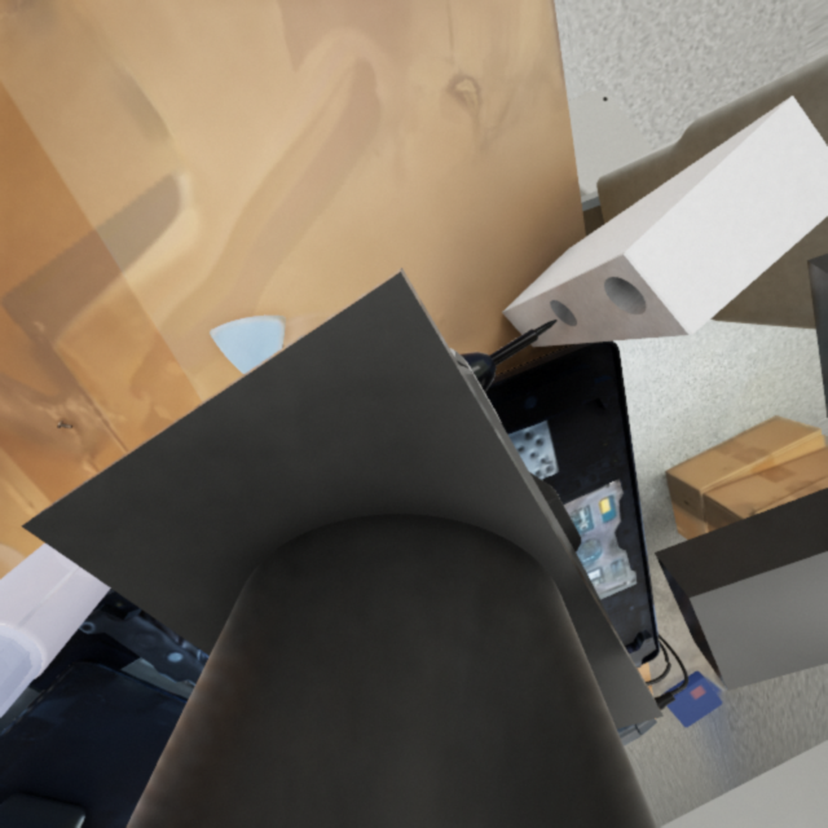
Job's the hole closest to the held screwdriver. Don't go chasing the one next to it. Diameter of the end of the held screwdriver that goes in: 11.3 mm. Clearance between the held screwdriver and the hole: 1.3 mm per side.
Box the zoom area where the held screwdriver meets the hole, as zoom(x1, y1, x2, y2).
zoom(440, 240, 600, 400)
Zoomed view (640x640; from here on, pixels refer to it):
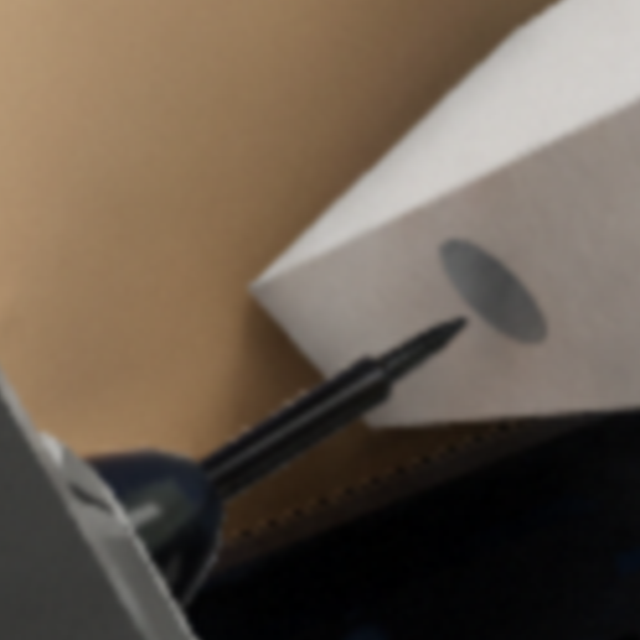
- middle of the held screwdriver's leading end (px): (465, 319)
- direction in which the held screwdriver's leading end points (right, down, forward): [0.84, -0.53, -0.10]
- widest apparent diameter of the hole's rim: 141 px
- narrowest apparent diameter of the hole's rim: 54 px
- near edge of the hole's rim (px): (513, 273)
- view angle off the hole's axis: 70°
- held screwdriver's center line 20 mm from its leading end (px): (286, 434)
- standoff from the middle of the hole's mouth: 4 mm
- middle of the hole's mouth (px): (492, 293)
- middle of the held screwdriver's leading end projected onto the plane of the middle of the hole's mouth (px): (500, 287)
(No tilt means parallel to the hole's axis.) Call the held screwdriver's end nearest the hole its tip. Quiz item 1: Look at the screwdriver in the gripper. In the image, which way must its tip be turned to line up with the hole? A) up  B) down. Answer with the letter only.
A
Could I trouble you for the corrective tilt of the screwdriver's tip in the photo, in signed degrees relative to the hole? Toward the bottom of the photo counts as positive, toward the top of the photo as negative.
-11°
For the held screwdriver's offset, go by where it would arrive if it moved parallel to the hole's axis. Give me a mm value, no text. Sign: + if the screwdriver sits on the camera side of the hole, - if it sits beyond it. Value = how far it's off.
2
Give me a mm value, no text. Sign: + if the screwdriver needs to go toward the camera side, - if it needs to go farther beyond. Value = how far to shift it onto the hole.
-2
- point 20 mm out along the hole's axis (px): (338, 437)
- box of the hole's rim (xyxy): [439, 239, 547, 345]
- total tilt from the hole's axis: 11°
